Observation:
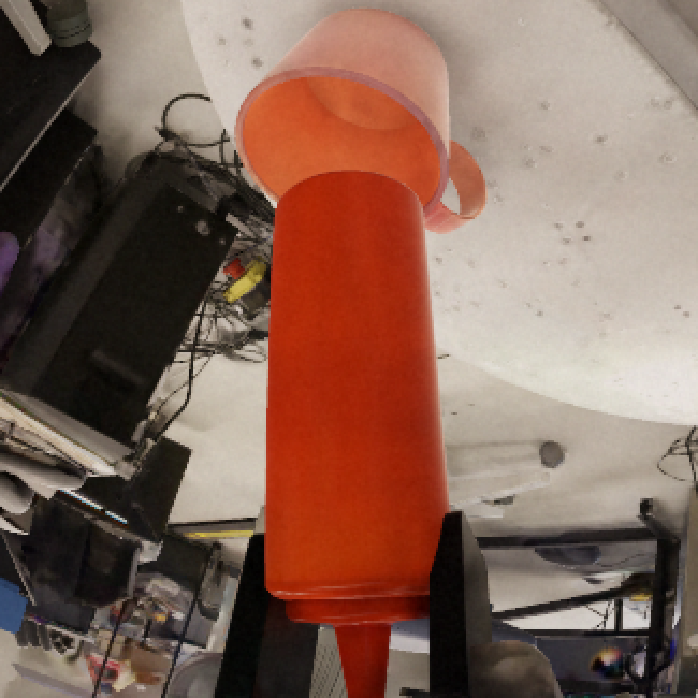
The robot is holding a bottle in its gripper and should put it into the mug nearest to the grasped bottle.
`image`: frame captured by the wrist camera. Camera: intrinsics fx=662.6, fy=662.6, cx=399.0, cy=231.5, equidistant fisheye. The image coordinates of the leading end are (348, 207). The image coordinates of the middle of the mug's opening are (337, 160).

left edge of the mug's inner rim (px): (242, 126)
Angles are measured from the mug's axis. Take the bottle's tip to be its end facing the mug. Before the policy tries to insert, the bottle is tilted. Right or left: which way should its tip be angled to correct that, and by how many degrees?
Right, 16 degrees
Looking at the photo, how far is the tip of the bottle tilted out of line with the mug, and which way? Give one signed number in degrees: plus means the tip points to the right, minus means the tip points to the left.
-16°
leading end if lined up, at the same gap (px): (316, 216)
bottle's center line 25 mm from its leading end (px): (350, 305)
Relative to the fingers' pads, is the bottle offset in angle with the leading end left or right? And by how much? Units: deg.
3° right
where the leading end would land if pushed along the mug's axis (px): (368, 150)
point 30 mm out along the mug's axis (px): (303, 250)
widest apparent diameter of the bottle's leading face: 137 px
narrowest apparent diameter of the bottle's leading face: 79 px
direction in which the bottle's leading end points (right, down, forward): [-0.06, -0.84, 0.53]
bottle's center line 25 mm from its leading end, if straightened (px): (319, 295)
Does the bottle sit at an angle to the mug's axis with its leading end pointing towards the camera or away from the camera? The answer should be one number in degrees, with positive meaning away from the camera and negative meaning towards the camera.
-3
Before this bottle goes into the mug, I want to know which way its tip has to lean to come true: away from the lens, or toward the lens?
Away from the lens
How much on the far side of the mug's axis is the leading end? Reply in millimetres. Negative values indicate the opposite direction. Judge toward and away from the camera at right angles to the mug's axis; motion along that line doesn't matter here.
-7.2
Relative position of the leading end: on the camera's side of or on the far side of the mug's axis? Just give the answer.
camera's side
